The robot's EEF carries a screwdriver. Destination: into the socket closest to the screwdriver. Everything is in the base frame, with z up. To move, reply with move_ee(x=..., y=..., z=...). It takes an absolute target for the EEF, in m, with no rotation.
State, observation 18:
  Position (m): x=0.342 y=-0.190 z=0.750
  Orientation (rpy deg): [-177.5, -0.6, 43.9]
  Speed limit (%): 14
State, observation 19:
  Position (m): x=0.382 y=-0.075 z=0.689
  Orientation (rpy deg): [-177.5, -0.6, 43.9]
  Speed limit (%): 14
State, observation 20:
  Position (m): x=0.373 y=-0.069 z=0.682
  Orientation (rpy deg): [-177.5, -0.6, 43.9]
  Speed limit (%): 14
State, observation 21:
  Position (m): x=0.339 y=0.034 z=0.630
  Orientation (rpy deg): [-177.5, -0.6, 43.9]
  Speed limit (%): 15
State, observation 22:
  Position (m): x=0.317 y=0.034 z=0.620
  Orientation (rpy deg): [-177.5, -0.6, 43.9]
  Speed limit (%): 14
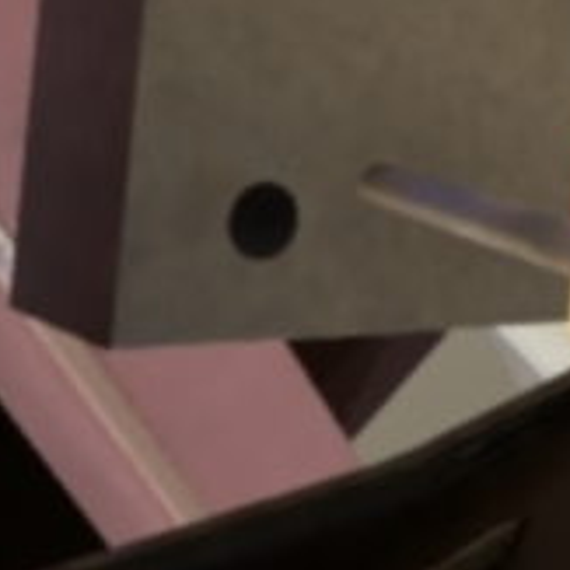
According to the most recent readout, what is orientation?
[-177.5, -0.6, 43.9]
